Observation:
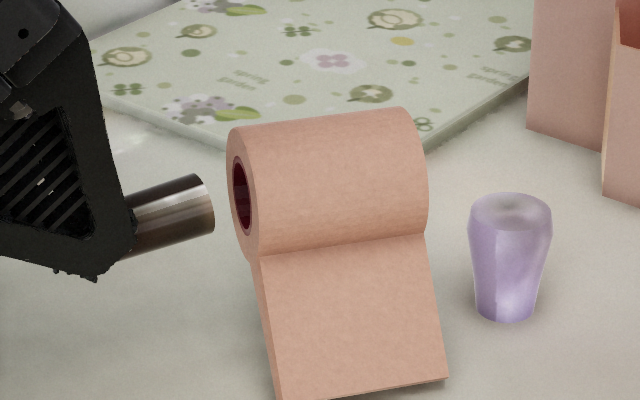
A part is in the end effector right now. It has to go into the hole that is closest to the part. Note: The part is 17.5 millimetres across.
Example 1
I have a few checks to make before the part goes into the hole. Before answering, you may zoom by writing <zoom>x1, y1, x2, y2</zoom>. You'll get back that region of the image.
<zoom>120, 110, 280, 270</zoom>
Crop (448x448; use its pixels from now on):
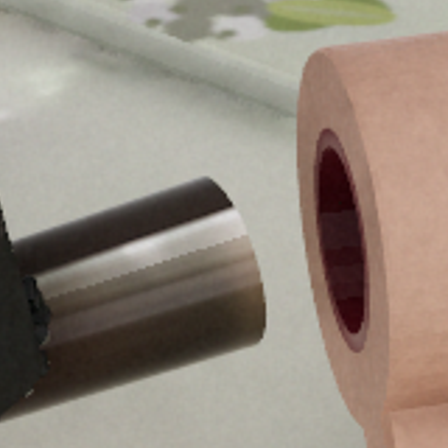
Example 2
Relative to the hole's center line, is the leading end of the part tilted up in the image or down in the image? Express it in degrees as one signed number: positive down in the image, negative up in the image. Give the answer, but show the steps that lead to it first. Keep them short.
Leading end at (227, 261)
10 mm back along its center line: (134, 291)
If it were straight, that would be at (127, 275)
The difference has a component of 16.8 px down in the image
At about 10.23 px/mm, that's 16.8 / 10.23 = 1.6 mm
Its rear end leans asin(1.6 / 10) = 9° that way, so its leading end points up in the image
So: -9
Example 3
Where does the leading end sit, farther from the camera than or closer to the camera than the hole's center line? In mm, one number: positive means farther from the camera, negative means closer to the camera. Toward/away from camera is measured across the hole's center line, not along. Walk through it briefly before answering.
Leading end at (227, 261), hole at (341, 240)
Gap along the axis ≈ 11.6 mm
Pushed straight in, it lands at (342, 245)
Its miss has a component of 0.2 px closer to the camera
Scale that way ≈ 2.06 px/mm
Offset = 0.2 / 2.06 = 0.1 mm
So: -0.1
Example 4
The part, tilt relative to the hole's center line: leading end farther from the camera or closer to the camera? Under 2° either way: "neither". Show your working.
If it were straight, the part would be seen about 80° from end-on
It's seen about 72° from end-on
Its rear end leans 80 - 72 = 8° closer to the camera, so its leading end points farther from the camera
So: Farther
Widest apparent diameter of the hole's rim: 190 px
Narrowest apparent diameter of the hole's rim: 39 px
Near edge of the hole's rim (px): (361, 237)
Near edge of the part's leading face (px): (255, 255)
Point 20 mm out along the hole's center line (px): (143, 268)
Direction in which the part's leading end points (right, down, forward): [0.88, -0.29, 0.38]
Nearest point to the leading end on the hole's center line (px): (226, 256)
